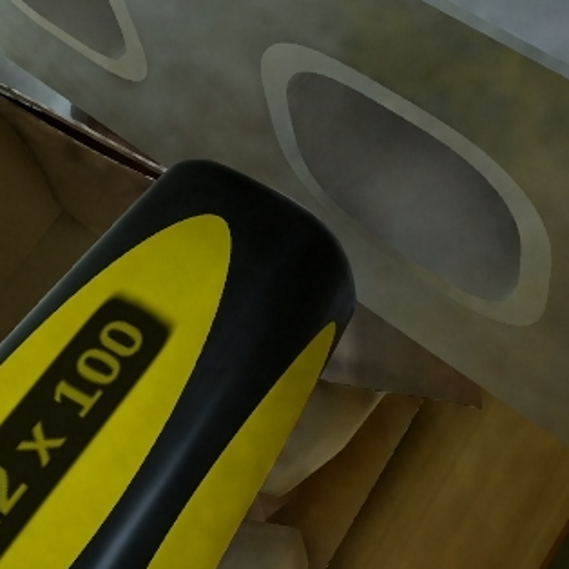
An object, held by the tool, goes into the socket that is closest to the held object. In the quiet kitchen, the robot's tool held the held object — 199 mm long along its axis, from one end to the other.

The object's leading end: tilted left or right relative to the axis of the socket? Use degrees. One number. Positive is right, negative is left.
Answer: -6

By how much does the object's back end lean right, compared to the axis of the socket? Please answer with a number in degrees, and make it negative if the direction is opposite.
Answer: 6

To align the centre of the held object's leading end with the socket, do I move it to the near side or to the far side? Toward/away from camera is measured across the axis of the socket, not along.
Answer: near side
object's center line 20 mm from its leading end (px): (164, 377)
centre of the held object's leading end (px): (280, 218)
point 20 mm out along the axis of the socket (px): (263, 350)
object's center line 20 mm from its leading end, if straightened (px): (146, 365)
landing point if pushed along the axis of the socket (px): (318, 176)
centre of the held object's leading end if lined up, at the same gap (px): (359, 238)
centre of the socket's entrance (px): (399, 191)

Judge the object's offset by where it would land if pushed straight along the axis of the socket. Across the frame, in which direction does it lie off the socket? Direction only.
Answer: left

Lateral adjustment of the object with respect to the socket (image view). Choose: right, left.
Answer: Right
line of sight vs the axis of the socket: 68°
